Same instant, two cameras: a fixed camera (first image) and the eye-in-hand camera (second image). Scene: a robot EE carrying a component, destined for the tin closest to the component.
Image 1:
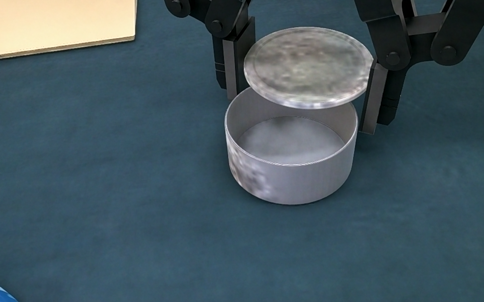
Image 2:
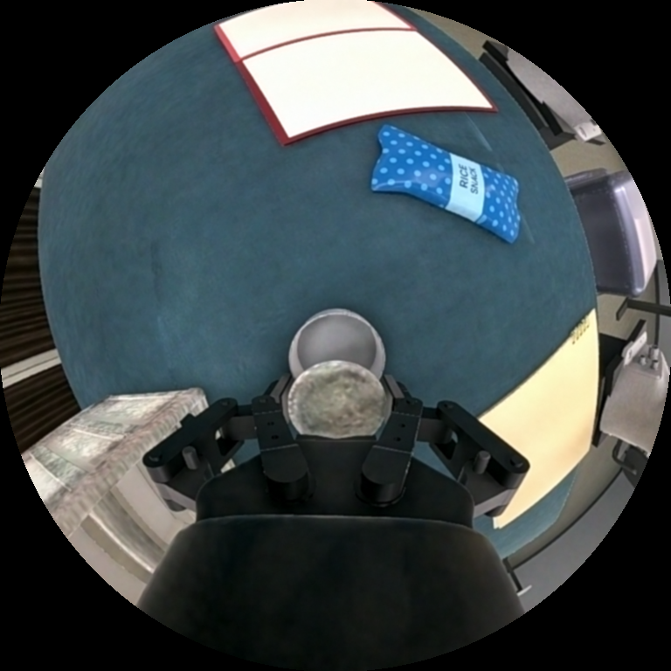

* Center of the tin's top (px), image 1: (290, 116)
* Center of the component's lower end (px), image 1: (308, 67)
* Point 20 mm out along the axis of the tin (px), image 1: (291, 79)
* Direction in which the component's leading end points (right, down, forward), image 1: [0.05, 0.69, 0.72]
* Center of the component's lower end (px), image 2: (337, 407)
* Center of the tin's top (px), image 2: (337, 361)
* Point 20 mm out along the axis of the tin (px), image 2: (337, 373)
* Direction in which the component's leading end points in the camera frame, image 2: [0.02, -0.20, 0.98]
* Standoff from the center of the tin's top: 8.0 mm
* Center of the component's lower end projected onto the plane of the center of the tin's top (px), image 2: (336, 400)
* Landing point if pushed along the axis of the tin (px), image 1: (307, 81)
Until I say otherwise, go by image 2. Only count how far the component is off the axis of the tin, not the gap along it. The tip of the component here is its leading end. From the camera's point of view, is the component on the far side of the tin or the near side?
The far side
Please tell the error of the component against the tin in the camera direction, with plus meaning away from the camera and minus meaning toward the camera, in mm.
+26.2 mm
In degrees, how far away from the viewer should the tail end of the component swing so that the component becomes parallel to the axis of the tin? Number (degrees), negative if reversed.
0.3
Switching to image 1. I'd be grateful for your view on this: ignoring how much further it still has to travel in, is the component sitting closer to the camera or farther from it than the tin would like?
farther
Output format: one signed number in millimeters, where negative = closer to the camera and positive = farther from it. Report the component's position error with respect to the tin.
25.2
